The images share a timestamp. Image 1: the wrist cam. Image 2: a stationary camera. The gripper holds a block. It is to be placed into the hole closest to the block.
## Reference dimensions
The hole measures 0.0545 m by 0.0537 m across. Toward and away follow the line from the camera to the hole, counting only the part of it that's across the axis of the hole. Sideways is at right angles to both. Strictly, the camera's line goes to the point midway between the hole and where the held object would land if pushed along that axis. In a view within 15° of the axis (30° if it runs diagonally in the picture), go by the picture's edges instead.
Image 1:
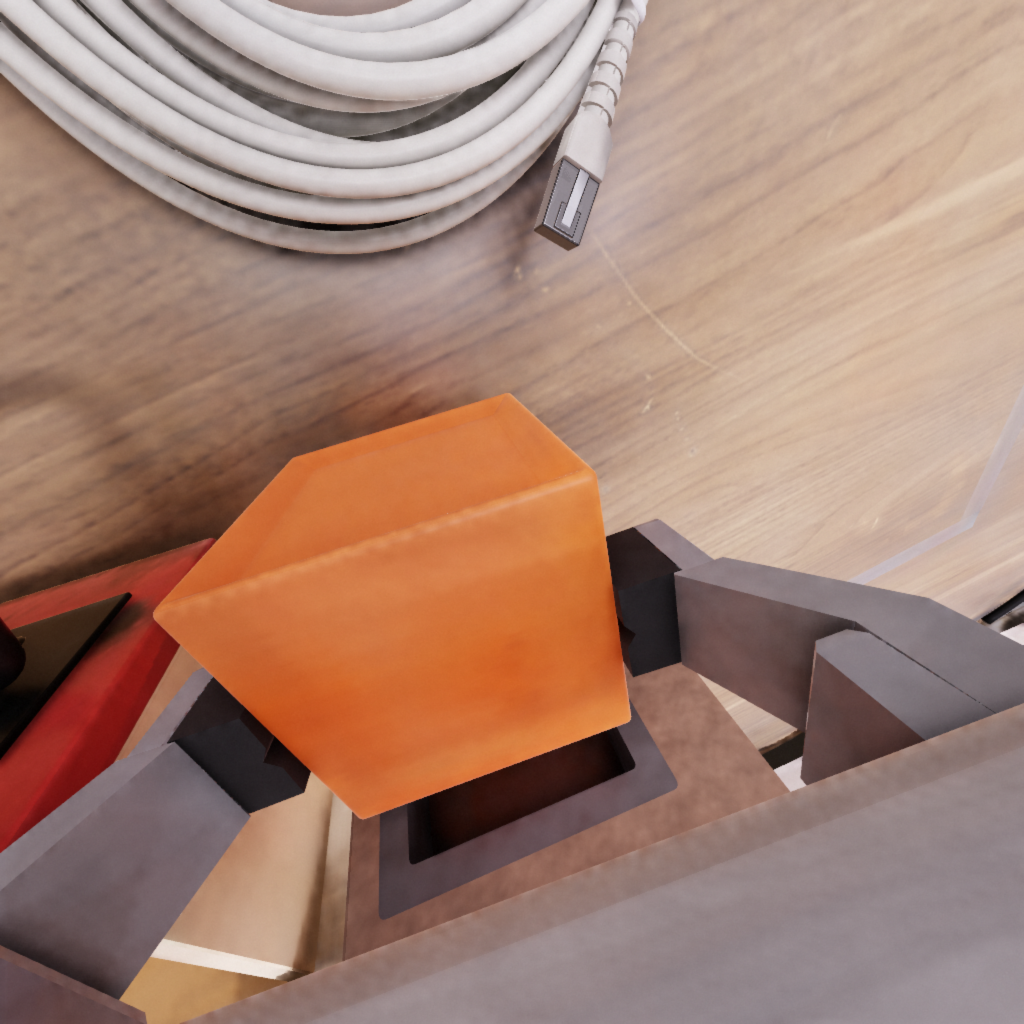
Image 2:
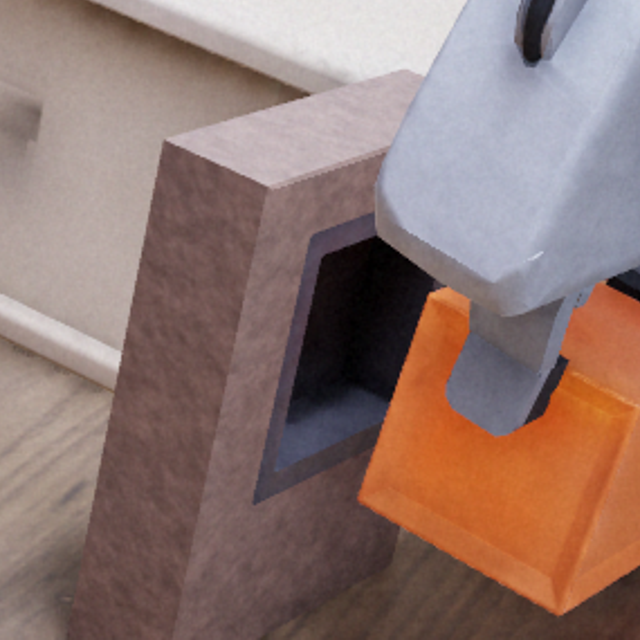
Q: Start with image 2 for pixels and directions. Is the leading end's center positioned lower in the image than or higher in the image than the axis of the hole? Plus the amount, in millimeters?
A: 1 mm higher

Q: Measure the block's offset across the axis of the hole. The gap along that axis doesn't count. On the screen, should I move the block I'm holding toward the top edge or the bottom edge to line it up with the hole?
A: bottom

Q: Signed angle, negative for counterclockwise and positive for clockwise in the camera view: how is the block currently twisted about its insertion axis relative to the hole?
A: 3°

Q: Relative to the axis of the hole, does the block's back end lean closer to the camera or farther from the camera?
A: farther

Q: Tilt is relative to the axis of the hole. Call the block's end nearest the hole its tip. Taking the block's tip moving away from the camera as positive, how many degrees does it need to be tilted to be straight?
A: 4°

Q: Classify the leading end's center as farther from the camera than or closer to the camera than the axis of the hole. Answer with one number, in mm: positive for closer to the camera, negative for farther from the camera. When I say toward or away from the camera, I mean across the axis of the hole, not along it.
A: +1

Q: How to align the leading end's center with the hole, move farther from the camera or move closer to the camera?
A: farther

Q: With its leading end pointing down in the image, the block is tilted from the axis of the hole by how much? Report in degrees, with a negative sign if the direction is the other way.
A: -3
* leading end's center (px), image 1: (481,659)
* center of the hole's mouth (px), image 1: (498,704)
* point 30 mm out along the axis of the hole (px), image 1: (472,639)
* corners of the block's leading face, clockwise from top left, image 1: (385,619), (552,563), (633,723), (359,823)
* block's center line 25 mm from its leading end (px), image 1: (448,584)
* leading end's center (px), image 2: (448,372)
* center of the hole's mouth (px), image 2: (364,337)
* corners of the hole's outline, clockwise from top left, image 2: (321,255), (452,206), (403,410), (273,473)
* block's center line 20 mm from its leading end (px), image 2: (522,412)
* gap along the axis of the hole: 23 mm
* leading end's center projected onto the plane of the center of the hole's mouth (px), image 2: (364,333)
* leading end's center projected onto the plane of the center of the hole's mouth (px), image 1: (500,707)

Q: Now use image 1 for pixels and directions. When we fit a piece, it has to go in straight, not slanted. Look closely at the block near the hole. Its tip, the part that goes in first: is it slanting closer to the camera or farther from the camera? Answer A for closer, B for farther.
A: A

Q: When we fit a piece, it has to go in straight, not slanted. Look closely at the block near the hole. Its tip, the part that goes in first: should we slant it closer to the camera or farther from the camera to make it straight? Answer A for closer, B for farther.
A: B
